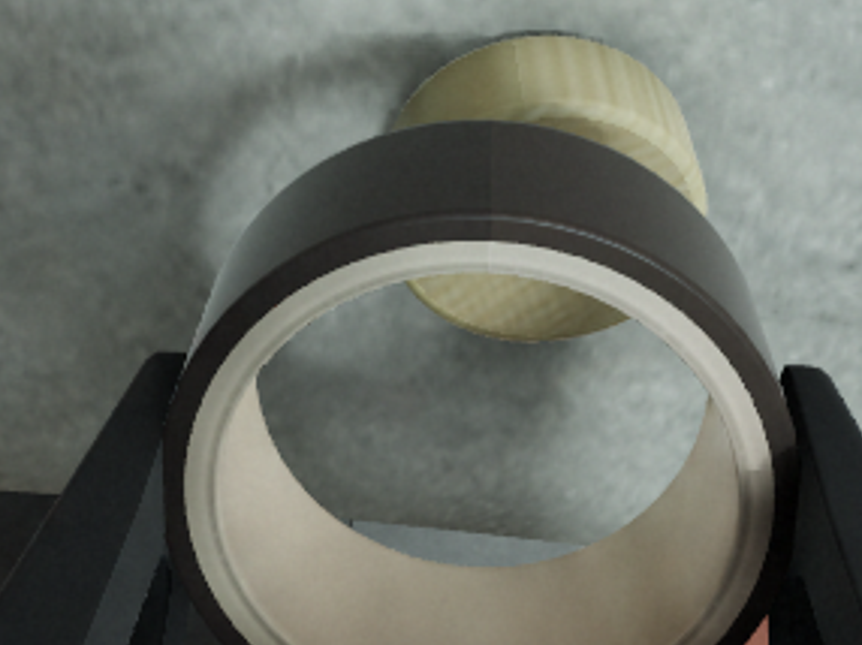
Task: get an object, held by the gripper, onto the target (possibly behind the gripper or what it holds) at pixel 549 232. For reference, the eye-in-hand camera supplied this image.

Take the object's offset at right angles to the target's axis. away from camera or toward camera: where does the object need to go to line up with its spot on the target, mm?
away from camera, 3.6 mm
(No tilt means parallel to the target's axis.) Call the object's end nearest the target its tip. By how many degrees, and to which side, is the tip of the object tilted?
4° to the right
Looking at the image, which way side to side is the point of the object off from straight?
Right
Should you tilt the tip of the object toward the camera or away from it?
toward
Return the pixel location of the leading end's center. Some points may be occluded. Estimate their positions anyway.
x=481, y=376
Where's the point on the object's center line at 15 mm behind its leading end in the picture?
x=477, y=488
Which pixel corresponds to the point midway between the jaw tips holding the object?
x=481, y=395
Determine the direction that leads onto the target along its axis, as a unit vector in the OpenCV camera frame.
[-0.06, -0.52, 0.85]
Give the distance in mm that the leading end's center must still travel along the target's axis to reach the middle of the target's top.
20.4 mm
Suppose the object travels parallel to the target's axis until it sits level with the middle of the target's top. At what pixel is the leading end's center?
x=465, y=216
